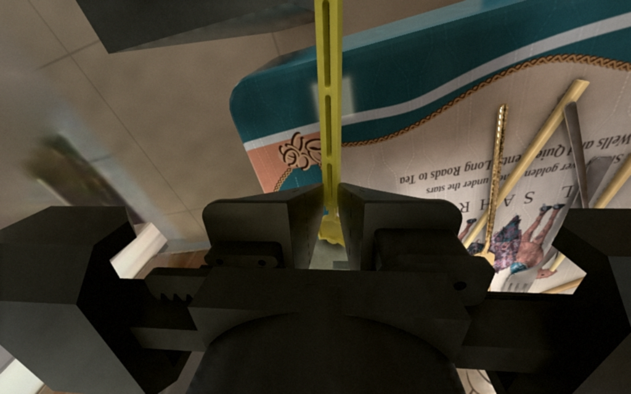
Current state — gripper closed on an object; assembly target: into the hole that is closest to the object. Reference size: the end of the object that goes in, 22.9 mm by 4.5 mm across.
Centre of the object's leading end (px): [333, 241]
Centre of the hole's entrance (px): [351, 265]
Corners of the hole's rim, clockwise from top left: [332, 260], [369, 261], [370, 269], [332, 269]
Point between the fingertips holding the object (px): [332, 188]
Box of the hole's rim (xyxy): [332, 260, 370, 269]
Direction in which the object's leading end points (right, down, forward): [0.06, 0.80, 0.60]
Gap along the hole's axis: 8.3 mm
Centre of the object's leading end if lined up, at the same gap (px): [350, 257]
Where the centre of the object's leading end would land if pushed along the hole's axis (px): [333, 249]
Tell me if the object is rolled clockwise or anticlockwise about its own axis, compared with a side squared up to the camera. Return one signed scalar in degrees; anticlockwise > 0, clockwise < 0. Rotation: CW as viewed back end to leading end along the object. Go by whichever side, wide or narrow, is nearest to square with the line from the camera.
-22
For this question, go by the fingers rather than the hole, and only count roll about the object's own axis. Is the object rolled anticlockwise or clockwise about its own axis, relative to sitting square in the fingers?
Clockwise
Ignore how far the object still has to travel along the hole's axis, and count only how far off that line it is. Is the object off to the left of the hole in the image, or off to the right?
It's off to the left.
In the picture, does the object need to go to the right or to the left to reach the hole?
It needs to go to the right.
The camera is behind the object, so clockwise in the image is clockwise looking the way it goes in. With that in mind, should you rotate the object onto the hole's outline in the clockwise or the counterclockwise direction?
Rotate it in the counterclockwise direction.
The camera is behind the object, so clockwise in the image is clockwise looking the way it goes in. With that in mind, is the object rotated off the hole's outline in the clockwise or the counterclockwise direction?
It's rotated off in the clockwise direction.
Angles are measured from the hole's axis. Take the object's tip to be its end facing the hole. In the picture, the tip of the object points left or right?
left
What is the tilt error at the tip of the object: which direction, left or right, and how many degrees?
Left, 4°
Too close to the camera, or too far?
Too far.
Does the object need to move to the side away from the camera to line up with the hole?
No
